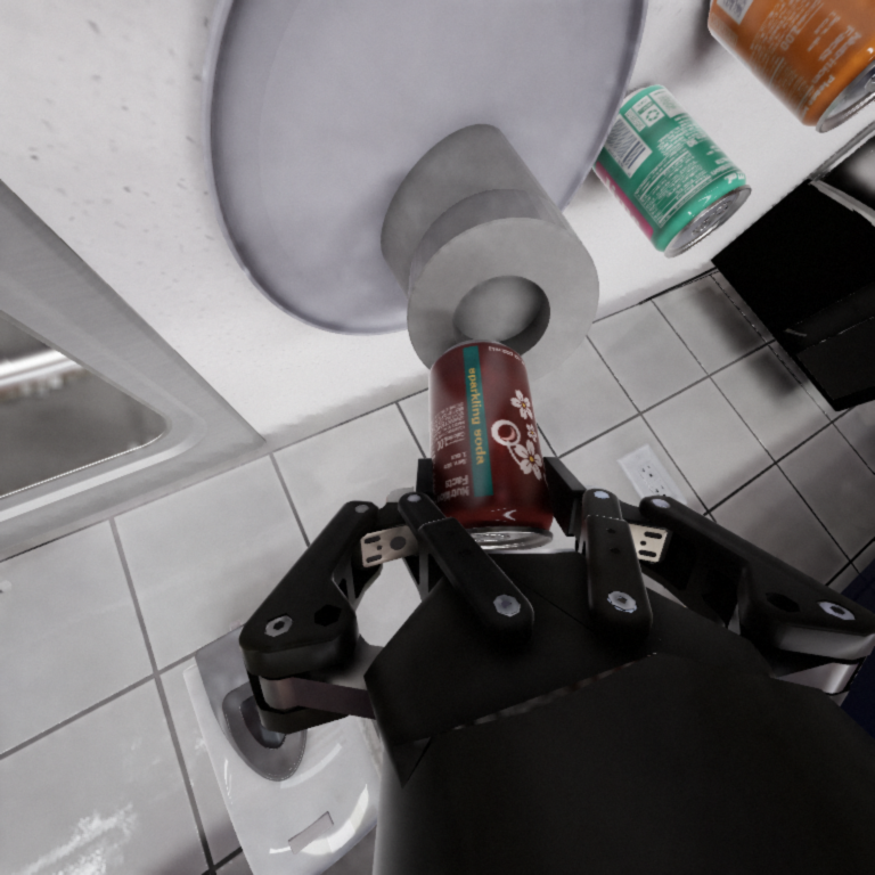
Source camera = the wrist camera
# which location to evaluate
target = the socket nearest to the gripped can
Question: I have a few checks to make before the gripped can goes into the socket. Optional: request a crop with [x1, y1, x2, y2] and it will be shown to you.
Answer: [170, 180, 660, 670]
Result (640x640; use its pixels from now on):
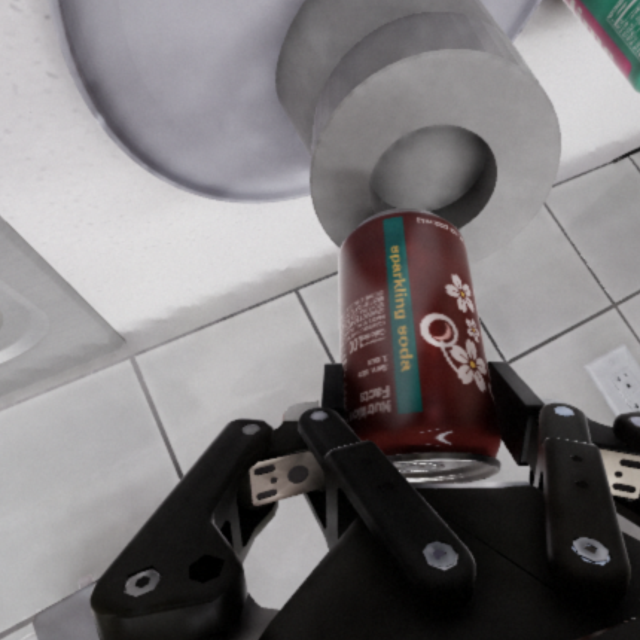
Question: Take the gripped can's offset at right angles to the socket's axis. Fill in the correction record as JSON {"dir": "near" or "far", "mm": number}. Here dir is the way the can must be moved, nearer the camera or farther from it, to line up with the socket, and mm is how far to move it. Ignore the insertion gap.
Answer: {"dir": "near", "mm": 10.1}
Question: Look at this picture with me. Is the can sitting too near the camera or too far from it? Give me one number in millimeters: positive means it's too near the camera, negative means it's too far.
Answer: -10.1 mm
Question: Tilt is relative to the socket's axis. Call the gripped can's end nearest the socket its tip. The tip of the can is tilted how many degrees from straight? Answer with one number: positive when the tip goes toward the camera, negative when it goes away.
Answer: +10°
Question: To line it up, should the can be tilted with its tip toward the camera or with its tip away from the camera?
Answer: Tilt it 10° with its tip away from the camera.
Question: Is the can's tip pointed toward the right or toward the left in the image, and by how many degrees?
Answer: Toward the right, 3°
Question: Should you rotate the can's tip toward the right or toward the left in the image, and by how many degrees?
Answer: Toward the left, 3°
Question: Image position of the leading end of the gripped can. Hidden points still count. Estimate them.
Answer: [399, 242]
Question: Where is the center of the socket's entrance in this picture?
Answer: [432, 187]
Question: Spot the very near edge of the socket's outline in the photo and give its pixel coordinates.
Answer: [423, 127]
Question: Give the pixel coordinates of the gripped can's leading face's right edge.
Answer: [451, 233]
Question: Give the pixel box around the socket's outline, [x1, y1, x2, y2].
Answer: [368, 124, 497, 238]
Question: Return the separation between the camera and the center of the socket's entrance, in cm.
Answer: 21.9 cm
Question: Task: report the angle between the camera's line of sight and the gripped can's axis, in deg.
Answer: 51°
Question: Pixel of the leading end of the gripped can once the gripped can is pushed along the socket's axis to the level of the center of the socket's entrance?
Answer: [395, 214]
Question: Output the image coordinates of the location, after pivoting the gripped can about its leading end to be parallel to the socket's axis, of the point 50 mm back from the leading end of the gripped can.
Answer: [411, 325]
